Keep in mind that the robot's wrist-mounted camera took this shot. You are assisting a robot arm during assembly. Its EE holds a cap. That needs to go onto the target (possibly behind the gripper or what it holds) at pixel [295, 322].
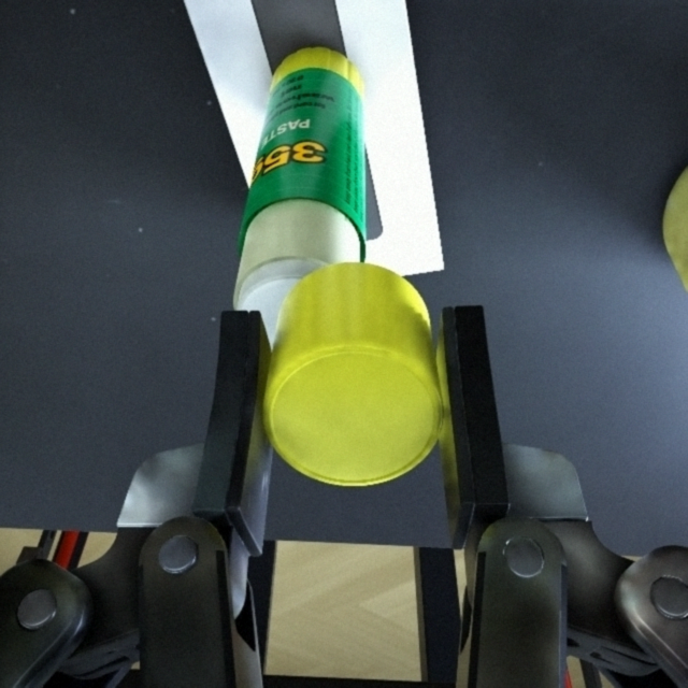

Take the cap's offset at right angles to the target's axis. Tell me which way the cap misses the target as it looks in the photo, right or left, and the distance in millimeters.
Right, 12 millimeters
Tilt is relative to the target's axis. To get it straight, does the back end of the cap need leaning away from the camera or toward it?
Away from the camera
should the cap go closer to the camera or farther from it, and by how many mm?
farther from the camera, 4 mm
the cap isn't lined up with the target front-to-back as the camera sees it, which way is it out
forward, toward the camera
